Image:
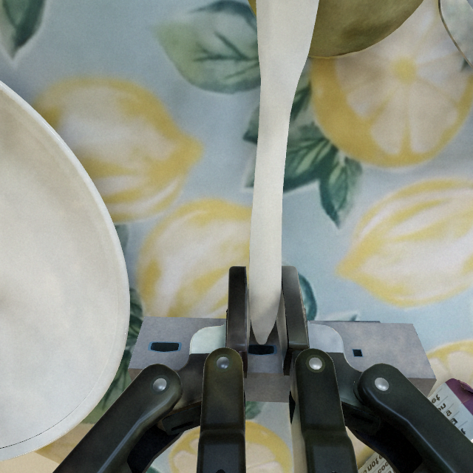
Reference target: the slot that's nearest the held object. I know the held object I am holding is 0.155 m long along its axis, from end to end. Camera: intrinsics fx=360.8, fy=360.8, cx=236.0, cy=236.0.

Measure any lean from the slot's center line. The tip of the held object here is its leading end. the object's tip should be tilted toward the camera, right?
no

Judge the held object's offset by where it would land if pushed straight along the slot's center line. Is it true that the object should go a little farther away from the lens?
No

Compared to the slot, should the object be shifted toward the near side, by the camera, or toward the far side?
Toward the near side, 2.5 mm.

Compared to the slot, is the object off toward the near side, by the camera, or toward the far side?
Toward the far side, 2.5 mm.
